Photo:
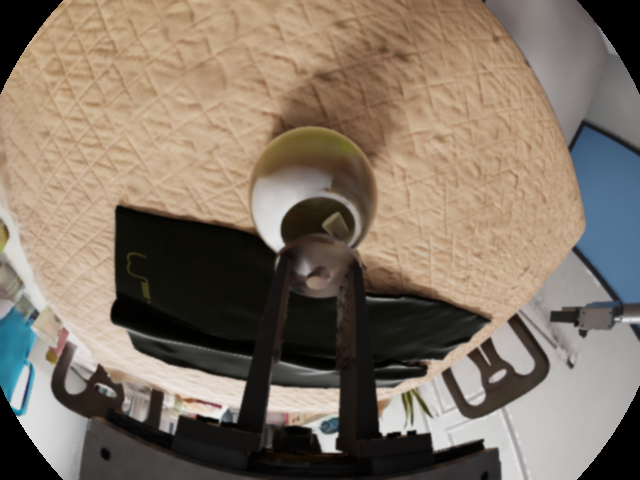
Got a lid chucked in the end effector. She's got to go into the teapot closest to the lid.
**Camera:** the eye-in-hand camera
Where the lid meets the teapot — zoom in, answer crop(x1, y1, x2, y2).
crop(210, 170, 400, 360)
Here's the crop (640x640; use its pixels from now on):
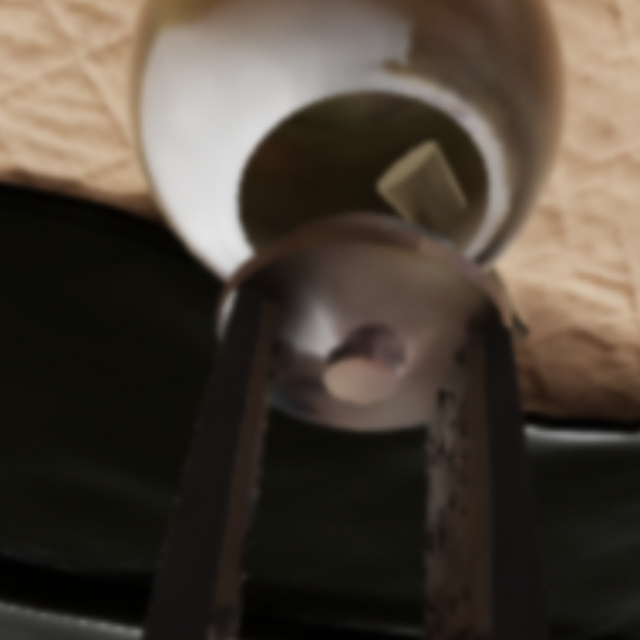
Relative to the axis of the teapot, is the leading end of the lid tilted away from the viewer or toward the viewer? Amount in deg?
Toward, 4 degrees
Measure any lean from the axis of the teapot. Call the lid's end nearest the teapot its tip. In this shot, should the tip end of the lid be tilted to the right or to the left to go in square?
It should be tilted to the left.
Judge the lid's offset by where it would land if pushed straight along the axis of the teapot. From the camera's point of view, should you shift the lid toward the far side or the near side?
The near side
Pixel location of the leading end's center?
(366, 295)
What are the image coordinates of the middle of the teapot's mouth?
(364, 204)
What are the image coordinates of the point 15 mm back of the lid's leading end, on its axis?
(361, 368)
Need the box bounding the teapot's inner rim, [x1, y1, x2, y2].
[237, 90, 489, 299]
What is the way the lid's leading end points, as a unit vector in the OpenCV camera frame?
[0.04, -0.67, 0.74]
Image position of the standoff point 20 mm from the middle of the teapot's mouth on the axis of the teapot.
(377, 289)
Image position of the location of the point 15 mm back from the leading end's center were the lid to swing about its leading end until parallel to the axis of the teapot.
(375, 362)
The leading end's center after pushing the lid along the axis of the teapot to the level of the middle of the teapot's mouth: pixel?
(363, 277)
